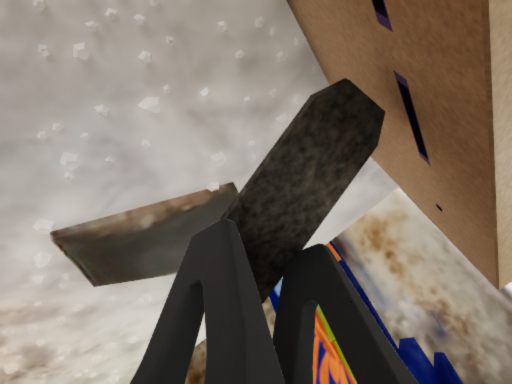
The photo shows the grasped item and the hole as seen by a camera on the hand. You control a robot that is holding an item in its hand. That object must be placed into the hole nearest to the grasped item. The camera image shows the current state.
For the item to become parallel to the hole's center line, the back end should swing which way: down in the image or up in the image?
Up

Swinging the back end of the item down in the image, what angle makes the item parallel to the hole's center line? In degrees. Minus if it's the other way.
-17.2

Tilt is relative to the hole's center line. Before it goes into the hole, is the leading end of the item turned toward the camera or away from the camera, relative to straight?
toward

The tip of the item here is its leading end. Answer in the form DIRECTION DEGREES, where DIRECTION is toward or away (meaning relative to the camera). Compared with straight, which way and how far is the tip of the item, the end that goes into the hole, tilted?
toward 5.8

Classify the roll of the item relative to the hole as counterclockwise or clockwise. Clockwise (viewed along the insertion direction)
Counterclockwise

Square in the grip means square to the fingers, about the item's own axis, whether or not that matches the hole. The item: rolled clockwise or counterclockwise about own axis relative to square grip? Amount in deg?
Counterclockwise, 1.0°

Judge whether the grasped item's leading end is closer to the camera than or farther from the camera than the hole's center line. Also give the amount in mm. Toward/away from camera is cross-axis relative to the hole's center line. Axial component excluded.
Closer, 3.1 mm

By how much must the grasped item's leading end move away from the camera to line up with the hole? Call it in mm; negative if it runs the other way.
3.1
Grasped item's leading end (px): (366, 95)
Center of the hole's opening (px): (414, 124)
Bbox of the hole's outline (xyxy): [397, 80, 428, 159]
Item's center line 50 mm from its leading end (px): (254, 248)
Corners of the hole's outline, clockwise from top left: (397, 80), (407, 88), (428, 159), (419, 151)
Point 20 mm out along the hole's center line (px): (349, 171)
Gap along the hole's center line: 5.8 mm
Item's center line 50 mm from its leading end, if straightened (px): (212, 213)
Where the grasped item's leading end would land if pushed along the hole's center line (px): (385, 80)
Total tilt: 18.1°
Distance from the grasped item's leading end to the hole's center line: 13.5 mm
